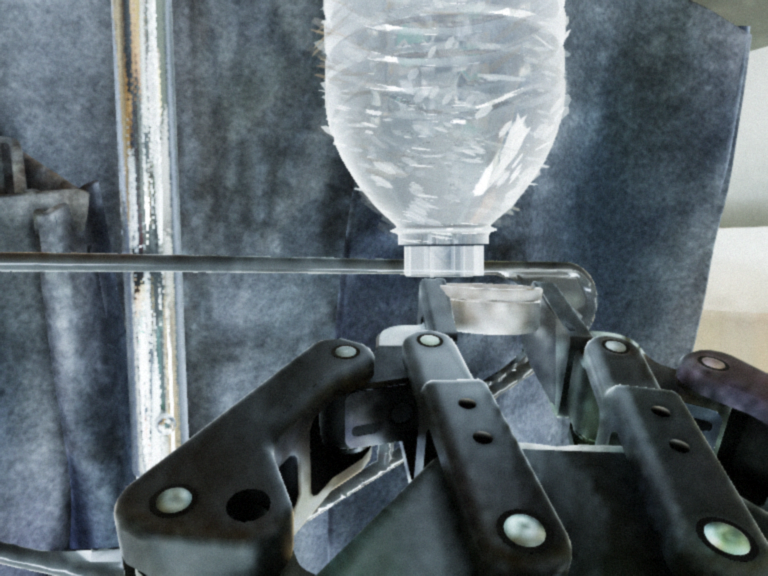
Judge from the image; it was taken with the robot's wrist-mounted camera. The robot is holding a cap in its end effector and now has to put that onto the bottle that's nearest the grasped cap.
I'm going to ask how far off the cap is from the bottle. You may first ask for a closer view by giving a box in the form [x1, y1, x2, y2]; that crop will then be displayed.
[370, 140, 630, 400]
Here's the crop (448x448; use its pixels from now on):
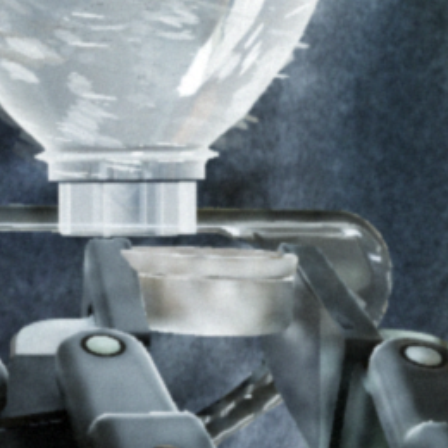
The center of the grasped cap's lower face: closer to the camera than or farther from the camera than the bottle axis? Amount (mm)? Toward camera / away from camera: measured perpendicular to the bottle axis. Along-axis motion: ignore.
Unclear from this view: somewhere between 11.0 mm closer and 8.0 mm farther. A closer look or another angle would help.
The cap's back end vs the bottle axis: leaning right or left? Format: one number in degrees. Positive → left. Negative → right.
2
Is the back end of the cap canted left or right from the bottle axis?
left
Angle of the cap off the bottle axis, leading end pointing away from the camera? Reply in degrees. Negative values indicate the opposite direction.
1
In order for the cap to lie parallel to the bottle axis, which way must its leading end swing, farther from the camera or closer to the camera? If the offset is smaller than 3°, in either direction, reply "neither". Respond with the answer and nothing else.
neither
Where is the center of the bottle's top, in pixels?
(126, 232)
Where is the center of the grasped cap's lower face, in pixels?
(206, 251)
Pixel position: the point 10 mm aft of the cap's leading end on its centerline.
(204, 313)
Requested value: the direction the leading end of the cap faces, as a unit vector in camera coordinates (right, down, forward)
[0.03, -1.00, -0.06]
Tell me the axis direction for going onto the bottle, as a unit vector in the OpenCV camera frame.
[-0.01, -1.00, -0.07]
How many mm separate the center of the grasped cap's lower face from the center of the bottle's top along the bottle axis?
3.1 mm
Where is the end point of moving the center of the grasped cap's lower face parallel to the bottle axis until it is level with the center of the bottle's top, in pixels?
(206, 232)
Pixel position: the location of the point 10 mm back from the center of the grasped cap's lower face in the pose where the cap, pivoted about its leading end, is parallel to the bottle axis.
(206, 313)
